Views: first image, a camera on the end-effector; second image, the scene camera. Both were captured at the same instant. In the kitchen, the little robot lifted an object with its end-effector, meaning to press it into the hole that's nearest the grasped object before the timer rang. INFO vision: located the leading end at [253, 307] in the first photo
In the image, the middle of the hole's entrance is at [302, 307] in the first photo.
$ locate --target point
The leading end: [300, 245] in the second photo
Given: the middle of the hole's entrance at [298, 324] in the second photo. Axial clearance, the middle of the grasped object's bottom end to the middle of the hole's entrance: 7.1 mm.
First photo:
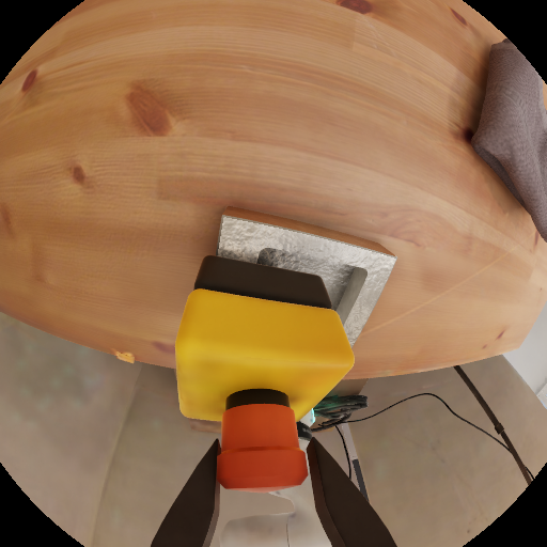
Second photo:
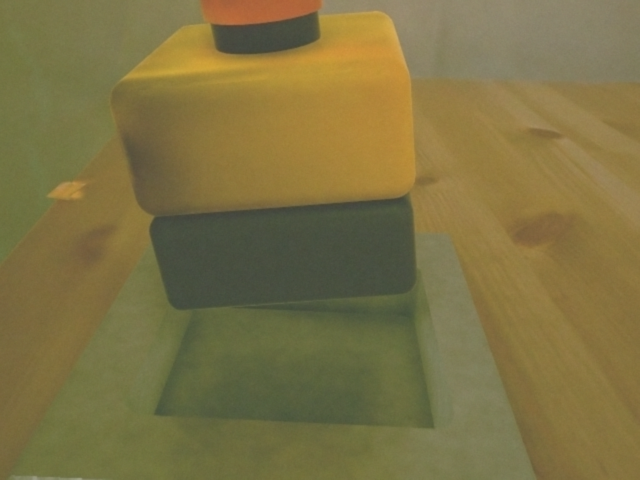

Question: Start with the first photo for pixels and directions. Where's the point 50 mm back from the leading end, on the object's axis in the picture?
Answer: [253, 374]
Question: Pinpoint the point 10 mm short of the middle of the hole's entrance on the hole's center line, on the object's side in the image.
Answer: [305, 315]
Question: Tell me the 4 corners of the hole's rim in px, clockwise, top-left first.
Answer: [260, 245], [369, 269], [331, 349], [239, 339]
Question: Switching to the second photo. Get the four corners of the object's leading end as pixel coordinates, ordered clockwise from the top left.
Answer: [216, 209], [399, 192], [417, 296], [168, 315]
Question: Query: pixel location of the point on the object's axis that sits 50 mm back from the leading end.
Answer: [276, 95]
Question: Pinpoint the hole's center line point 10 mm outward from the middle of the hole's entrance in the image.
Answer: [298, 294]
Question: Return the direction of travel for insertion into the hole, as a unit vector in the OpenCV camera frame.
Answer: [-0.03, 0.90, 0.45]
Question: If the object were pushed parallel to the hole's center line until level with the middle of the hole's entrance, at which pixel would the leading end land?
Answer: [299, 264]
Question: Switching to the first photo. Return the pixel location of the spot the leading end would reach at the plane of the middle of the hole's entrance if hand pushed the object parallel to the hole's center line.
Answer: [253, 301]
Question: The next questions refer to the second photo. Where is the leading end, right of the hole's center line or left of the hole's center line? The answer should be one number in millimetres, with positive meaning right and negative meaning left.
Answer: +0.1
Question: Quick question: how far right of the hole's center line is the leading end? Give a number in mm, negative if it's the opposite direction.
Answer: +0.1
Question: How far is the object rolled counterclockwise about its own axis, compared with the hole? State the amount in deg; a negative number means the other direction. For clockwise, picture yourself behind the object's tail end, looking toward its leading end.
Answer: -0.9
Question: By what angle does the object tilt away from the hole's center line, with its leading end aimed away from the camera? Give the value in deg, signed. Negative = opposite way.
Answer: +1.0
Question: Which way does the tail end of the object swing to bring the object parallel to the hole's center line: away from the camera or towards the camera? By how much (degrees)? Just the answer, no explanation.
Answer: Away, 1.0°
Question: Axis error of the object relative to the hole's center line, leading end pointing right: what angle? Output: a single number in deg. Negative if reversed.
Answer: +8.6
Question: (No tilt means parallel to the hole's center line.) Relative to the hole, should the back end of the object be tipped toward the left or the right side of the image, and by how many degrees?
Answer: Toward the right side, 8.6 degrees
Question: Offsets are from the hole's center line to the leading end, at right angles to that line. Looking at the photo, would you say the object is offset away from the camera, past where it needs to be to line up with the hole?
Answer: Yes
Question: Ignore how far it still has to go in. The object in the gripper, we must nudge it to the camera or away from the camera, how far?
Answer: To the camera, 35.4 mm.
